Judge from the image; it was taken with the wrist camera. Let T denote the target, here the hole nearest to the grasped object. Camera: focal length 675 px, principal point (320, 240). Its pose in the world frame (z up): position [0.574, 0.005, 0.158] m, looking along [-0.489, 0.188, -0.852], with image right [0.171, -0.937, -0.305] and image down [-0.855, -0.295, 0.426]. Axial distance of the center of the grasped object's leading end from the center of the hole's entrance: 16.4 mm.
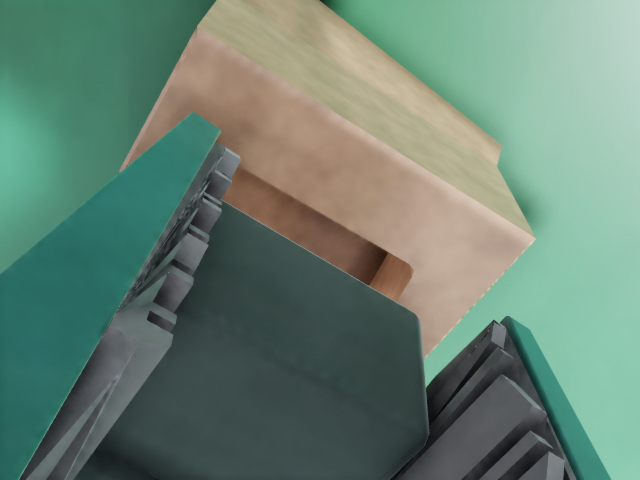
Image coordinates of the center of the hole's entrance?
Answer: (234, 340)
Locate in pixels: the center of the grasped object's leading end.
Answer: (222, 383)
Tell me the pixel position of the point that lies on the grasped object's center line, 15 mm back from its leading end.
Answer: (201, 450)
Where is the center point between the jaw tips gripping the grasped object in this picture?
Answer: (318, 300)
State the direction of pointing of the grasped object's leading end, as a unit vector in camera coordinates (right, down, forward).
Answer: [0.08, -0.49, 0.87]
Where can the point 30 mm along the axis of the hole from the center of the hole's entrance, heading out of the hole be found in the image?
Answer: (211, 462)
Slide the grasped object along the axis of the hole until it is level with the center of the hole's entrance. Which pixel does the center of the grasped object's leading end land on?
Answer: (234, 324)
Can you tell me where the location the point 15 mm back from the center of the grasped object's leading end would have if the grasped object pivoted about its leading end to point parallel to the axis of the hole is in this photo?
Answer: (209, 451)
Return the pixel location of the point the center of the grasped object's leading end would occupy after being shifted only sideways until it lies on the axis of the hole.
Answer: (223, 399)
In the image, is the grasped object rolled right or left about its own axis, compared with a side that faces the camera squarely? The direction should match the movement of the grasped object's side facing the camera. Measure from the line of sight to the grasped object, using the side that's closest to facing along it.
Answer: right
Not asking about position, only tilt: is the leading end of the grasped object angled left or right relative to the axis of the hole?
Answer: right
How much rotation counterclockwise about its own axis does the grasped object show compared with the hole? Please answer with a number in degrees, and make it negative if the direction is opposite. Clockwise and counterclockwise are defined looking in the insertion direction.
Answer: 0
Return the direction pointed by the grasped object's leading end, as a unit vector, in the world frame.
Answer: [0.01, 0.23, -0.97]
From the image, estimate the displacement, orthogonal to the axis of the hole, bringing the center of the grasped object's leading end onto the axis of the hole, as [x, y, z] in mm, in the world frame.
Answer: [-3.7, -0.5, -0.2]
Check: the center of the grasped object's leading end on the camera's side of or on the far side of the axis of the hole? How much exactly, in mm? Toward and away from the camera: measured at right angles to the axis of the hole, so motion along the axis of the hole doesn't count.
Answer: 3.7 mm to the camera's side
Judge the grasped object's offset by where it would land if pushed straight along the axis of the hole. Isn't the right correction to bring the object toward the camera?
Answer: No
